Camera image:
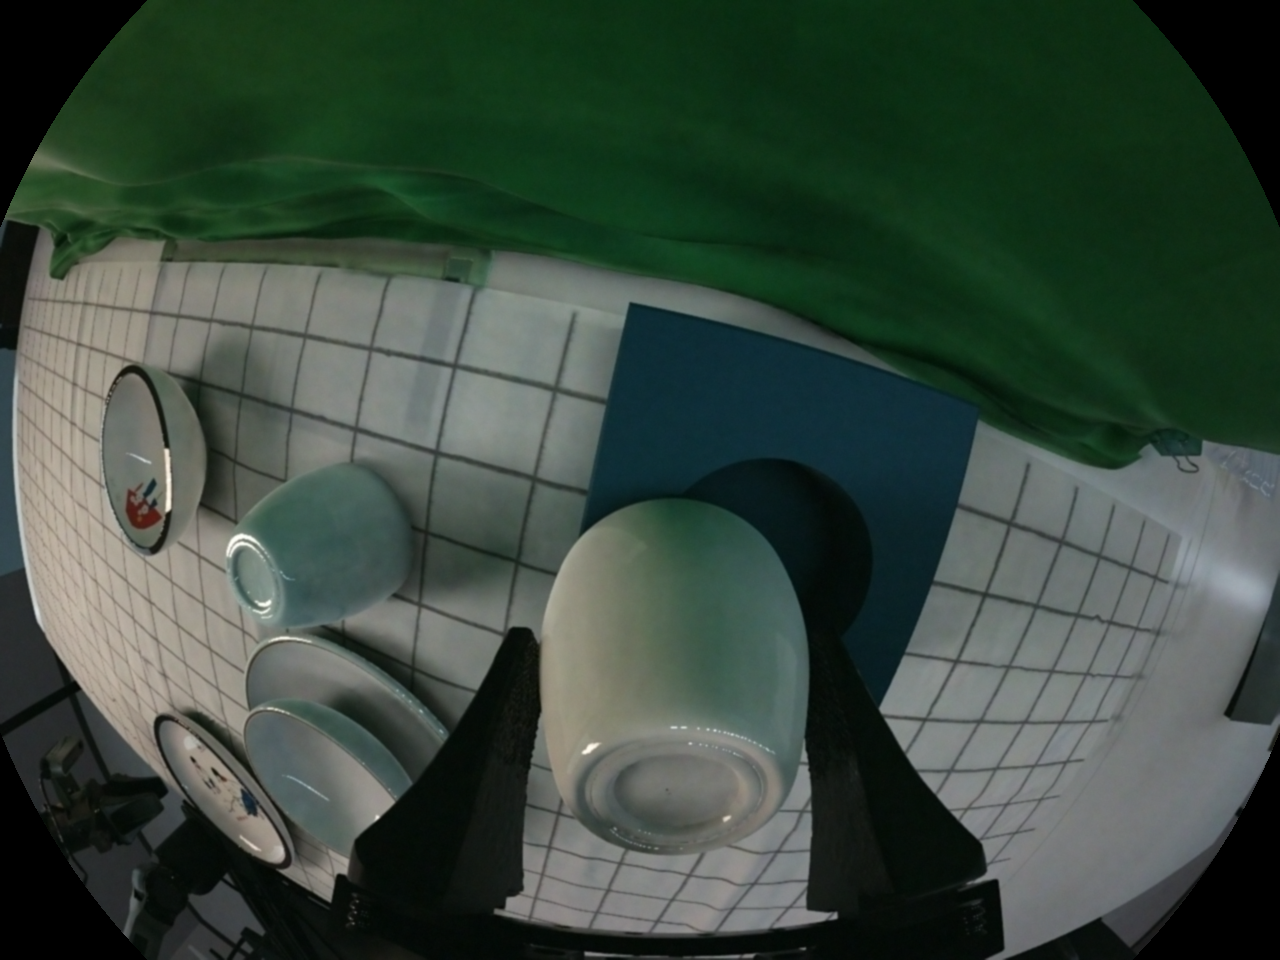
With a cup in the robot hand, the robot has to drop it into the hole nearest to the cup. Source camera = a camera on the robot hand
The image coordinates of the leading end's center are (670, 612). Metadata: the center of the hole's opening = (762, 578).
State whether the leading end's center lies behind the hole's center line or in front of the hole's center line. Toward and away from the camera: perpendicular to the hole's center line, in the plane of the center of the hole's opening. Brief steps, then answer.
Leading end at (670, 612), hole at (762, 578)
Gap along the axis ≈ 2.9 mm
Pushed straight in, it lands at (670, 608)
Its miss has a component of 4.7 px away from the viewer
Scale that way ≈ 2.83 px/mm
Offset = 4.7 / 2.83 = 1.7 mm
Final answer: behind

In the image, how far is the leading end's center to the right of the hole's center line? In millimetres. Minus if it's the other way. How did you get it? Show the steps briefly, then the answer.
Leading end at (670, 612), hole at (762, 578)
Gap along the axis ≈ 2.9 mm
Pushed straight in, it lands at (670, 608)
Its miss has a component of 97.3 px to the left
Scale that way ≈ 3.12 px/mm
Offset = 97.3 / 3.12 = 31.2 mm
Final answer: -31.2

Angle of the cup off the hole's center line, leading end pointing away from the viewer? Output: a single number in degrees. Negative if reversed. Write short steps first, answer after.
If it were straight, the cup would be seen about 25° from end-on
It's seen about 29° from end-on
Its rear end leans 29 - 25 = 4° away from the viewer, so its leading end points toward the viewer
Final answer: -4

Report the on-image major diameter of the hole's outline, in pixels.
235

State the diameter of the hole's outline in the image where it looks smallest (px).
212

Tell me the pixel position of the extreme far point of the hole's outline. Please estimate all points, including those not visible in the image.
(783, 675)

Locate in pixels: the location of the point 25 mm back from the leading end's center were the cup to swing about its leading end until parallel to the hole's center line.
(671, 650)

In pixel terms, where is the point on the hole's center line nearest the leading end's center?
(764, 581)
